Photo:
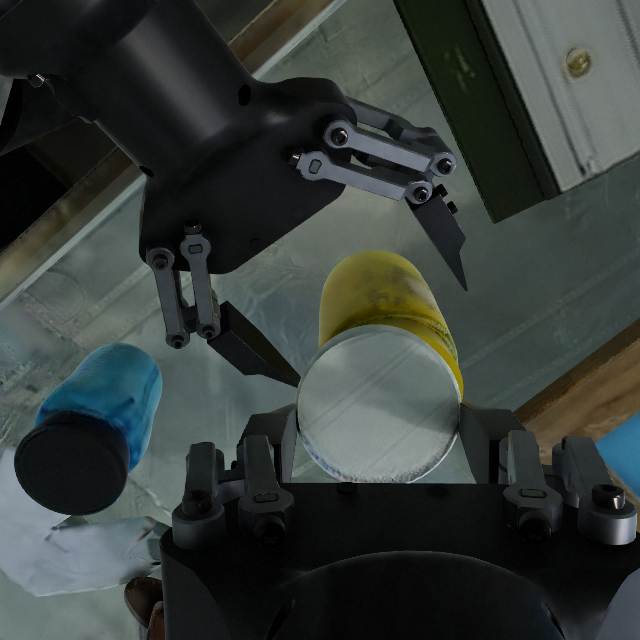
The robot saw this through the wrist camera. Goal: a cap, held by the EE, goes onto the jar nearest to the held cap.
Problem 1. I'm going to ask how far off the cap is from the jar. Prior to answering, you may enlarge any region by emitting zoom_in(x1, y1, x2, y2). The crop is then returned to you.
zoom_in(220, 240, 550, 570)
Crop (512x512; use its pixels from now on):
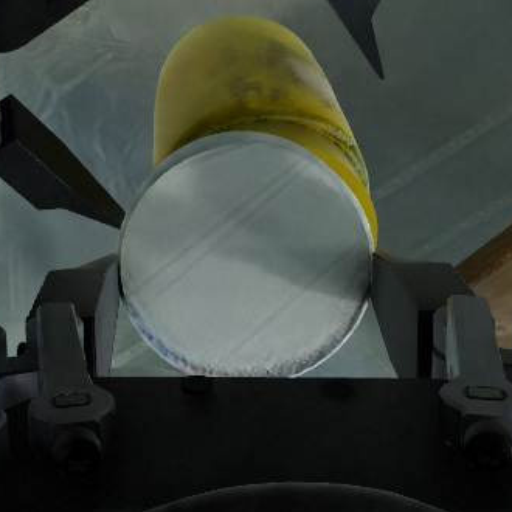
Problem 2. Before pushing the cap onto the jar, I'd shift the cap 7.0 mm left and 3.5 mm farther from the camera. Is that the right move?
Not yet. That move goes the wrong way. Swing the cap's back end 13° farther from the camera, pivoting on its leading end. Move the cap 7.0 mm right and 3.5 mm farther from the camera. Then slide it straight on.
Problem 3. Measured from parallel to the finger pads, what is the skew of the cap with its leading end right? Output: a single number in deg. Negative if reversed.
0
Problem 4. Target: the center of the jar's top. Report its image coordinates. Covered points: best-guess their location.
[269, 239]
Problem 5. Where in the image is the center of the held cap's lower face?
[241, 246]
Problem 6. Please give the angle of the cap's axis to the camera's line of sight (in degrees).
18°
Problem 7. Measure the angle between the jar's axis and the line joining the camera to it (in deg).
31°
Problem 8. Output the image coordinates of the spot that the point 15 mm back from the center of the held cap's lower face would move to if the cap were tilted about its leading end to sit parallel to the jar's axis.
[246, 280]
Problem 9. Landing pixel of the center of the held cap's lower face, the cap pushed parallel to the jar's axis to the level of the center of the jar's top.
[239, 231]
